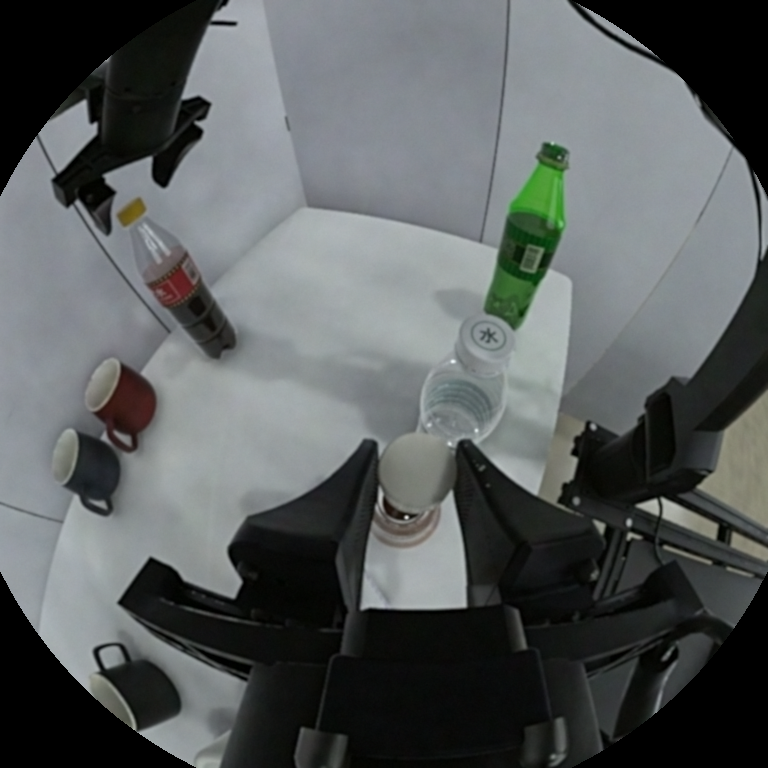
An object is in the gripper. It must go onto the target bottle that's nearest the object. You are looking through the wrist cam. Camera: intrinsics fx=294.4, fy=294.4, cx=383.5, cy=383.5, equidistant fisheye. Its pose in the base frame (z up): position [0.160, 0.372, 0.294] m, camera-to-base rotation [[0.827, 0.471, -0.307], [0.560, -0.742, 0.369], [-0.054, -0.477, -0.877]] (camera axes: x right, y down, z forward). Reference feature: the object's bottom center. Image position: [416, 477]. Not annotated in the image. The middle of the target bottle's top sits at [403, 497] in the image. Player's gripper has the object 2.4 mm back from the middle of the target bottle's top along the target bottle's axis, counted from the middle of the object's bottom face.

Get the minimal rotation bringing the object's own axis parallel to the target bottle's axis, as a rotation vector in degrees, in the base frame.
[3, 3, 0]

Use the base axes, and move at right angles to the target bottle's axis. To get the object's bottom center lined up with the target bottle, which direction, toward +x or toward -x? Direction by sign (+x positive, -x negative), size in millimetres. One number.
0.0

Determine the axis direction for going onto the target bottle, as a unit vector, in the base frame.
[0.00, 0.00, -1.00]

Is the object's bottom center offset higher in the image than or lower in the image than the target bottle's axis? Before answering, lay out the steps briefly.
Bottom at [416, 477], target bottle at [403, 497]
Gap along the axis ≈ 2.4 mm
Pushed straight on, it lands at [415, 478]
Its miss has a component of 18.7 px toward the top of the picture
Scale that way ≈ 2.22 px/mm
Offset = 18.7 / 2.22 = 8.4 mm
Answer: Higher

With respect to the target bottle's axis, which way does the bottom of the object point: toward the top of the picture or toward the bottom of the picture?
Down

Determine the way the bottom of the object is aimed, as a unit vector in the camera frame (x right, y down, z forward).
[0.06, 0.53, 0.84]

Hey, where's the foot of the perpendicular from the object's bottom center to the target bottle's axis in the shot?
[403, 497]

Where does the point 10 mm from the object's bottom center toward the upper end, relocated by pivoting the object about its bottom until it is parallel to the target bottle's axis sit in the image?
[417, 473]

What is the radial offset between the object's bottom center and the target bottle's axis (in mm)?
10.2 mm
